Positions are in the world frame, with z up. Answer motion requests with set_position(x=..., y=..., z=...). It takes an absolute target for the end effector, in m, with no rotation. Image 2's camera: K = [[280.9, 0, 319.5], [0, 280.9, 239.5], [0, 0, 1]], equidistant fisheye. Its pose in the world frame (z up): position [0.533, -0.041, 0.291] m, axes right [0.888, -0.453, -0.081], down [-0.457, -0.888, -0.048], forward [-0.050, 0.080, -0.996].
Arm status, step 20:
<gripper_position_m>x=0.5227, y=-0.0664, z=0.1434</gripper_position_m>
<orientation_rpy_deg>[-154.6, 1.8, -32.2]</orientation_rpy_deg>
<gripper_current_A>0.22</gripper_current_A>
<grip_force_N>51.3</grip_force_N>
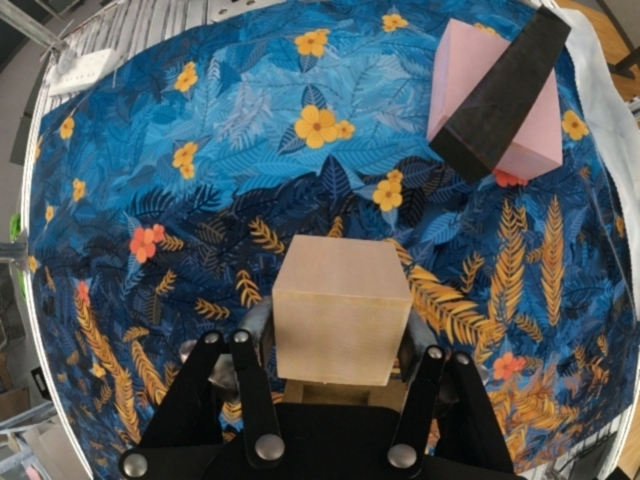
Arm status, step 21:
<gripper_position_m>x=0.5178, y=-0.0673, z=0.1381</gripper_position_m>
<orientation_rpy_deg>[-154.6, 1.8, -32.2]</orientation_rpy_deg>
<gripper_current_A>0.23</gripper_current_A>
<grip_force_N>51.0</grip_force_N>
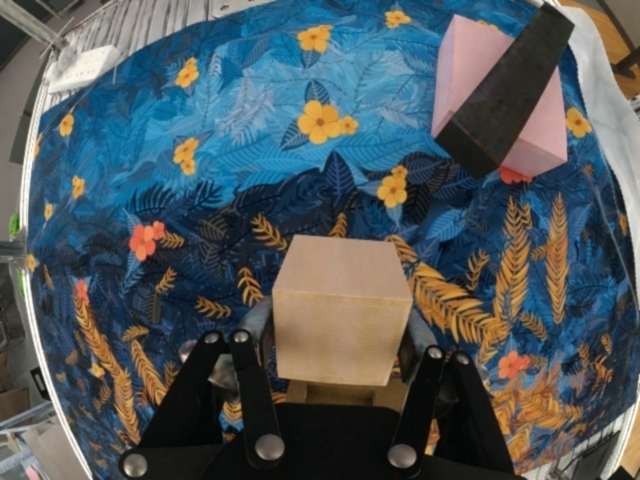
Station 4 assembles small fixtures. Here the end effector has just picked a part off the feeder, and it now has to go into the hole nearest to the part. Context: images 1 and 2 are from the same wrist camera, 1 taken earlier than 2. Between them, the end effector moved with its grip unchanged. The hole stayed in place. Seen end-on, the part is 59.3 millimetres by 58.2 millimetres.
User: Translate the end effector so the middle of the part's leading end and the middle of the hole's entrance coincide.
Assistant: set_position(x=0.4866, y=-0.1362, z=0.0997)
